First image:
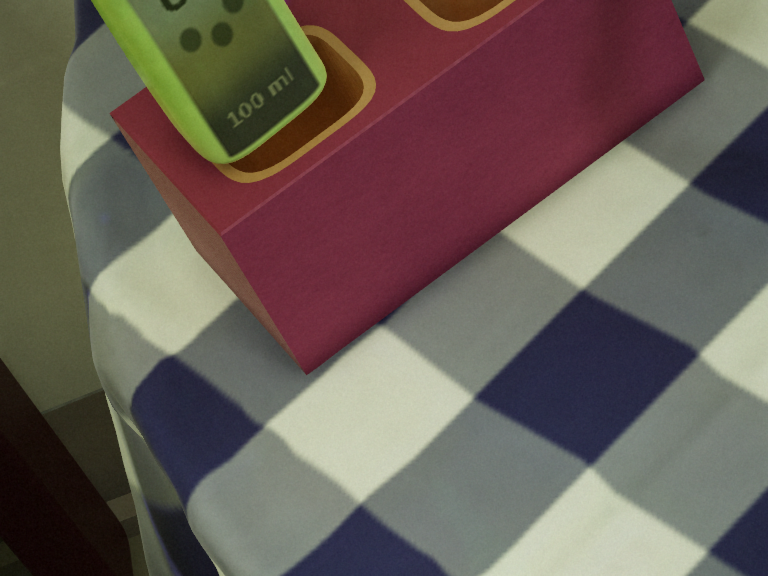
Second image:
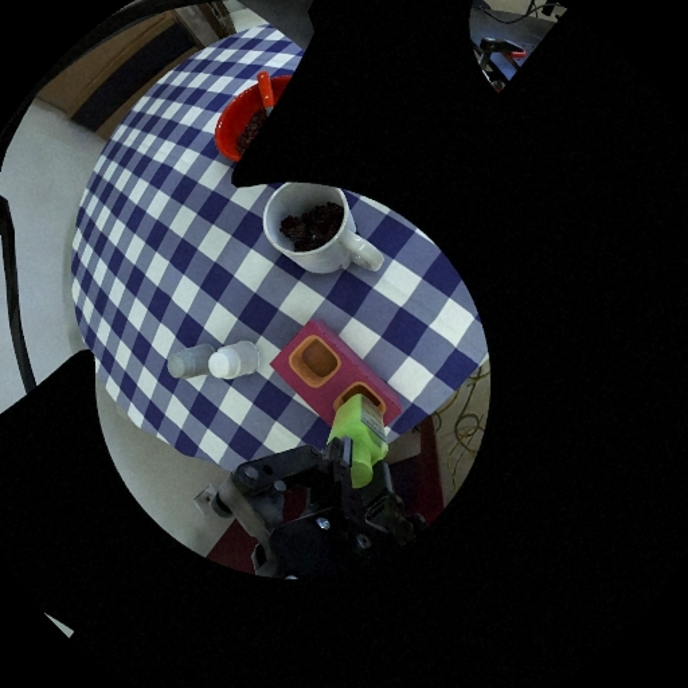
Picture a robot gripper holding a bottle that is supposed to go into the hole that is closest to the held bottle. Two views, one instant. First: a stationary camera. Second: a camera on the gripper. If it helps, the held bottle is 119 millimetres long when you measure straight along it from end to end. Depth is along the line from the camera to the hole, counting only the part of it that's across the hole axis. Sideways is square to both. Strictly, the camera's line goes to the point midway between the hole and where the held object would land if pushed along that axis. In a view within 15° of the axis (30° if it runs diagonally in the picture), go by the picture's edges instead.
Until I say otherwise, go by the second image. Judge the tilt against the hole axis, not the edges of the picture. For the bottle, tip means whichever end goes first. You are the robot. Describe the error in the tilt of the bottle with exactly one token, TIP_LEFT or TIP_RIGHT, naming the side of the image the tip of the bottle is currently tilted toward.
TIP_LEFT
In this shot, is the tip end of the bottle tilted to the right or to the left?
It's tilted to the left.
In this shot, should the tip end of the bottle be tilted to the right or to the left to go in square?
It should be tilted to the right.
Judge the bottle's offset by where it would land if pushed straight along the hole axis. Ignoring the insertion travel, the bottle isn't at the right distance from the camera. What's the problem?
It's too far from the camera.
